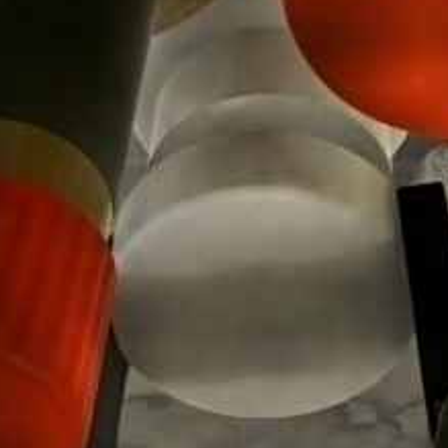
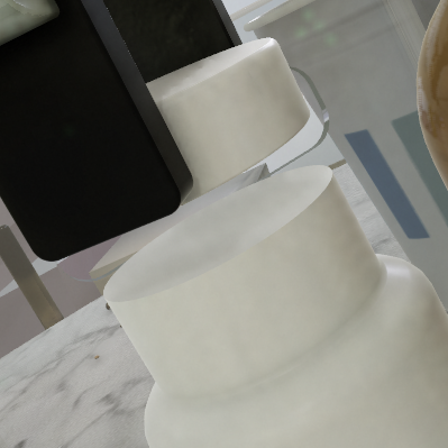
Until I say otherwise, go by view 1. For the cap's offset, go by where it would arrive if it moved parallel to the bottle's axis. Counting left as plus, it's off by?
0.6 mm
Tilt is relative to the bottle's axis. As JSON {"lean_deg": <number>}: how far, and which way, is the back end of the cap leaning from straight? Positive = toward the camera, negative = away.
{"lean_deg": 4}
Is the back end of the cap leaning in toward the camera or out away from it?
toward
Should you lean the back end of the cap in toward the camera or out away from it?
away
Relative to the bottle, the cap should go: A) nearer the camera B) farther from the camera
A
